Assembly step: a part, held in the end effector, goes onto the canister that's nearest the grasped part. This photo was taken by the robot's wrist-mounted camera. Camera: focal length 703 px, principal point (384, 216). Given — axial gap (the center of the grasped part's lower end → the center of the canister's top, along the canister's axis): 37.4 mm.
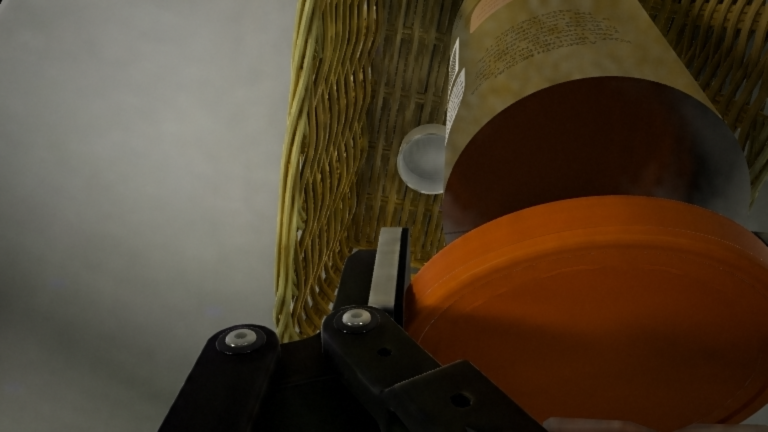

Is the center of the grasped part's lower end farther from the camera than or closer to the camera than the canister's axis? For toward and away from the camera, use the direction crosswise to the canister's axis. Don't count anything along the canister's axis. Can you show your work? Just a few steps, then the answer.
Leading end at (582, 333), canister at (591, 216)
Gap along the axis ≈ 37.4 mm
Pushed straight on, it lands at (561, 230)
Its miss has a component of 6.8 px farther from the camera
Scale that way ≈ 3.38 px/mm
Offset = 6.8 / 3.38 = 2.0 mm
Final answer: farther

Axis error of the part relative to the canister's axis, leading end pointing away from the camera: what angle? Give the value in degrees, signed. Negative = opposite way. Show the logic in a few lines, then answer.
If it were straight, the part would be seen about 43° from end-on
It's seen about 54° from end-on
Its back end leans 54 - 43 = 11° farther from the camera, so its leading end points closer to the camera
Final answer: -11
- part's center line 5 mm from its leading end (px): (586, 353)
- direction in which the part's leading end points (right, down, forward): [0.04, -0.69, 0.72]
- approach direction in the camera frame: [0.10, -0.54, 0.84]
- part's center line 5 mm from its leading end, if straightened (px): (585, 350)
